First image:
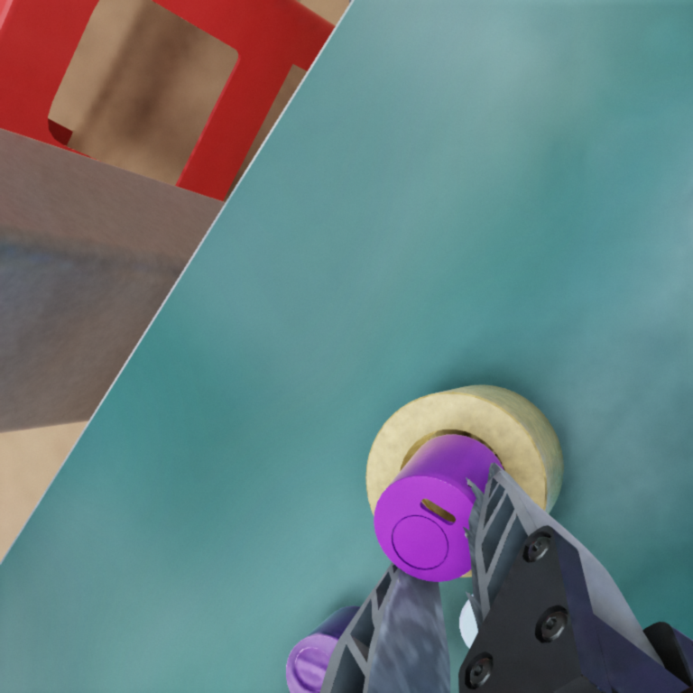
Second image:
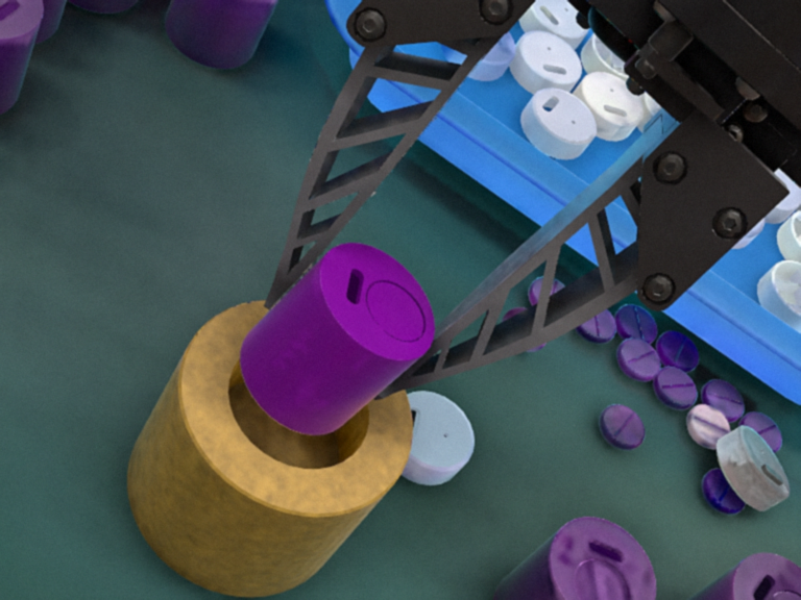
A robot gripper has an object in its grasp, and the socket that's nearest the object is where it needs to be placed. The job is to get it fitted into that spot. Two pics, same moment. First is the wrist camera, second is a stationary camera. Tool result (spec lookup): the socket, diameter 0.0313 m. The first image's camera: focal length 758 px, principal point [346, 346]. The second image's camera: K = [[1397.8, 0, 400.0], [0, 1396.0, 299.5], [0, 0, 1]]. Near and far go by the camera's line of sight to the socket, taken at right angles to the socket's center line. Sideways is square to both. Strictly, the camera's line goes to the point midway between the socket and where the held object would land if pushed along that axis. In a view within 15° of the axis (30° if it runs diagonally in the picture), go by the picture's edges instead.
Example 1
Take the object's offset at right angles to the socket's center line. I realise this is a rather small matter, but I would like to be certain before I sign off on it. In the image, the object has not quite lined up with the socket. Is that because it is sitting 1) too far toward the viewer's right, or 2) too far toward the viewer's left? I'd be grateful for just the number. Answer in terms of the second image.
2

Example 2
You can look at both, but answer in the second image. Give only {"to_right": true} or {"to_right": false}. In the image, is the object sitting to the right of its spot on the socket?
{"to_right": false}

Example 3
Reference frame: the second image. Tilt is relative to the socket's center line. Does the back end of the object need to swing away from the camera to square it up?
No

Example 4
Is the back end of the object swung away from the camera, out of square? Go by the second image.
Yes

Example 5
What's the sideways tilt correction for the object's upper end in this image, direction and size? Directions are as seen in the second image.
Left, 9°

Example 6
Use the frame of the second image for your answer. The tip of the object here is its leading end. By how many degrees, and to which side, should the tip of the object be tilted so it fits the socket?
9° to the right

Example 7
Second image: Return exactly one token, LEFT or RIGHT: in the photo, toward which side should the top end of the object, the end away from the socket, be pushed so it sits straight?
LEFT
